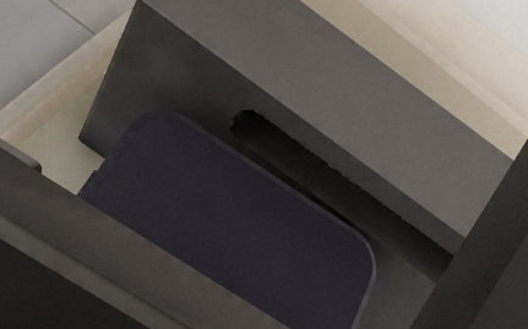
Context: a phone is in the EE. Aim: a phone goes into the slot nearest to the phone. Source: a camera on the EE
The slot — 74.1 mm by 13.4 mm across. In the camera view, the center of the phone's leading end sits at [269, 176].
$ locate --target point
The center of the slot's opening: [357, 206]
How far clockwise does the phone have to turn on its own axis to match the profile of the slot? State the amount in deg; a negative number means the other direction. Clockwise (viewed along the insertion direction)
-4
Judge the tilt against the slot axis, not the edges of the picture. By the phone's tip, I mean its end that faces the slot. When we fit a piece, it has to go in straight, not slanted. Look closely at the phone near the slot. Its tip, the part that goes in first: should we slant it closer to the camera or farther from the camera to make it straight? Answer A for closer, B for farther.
B
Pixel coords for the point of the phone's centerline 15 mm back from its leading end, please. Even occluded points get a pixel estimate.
[241, 228]
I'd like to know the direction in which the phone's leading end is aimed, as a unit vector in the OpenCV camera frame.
[0.40, -0.74, 0.53]
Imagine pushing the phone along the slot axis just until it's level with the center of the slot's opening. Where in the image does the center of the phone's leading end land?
[275, 166]
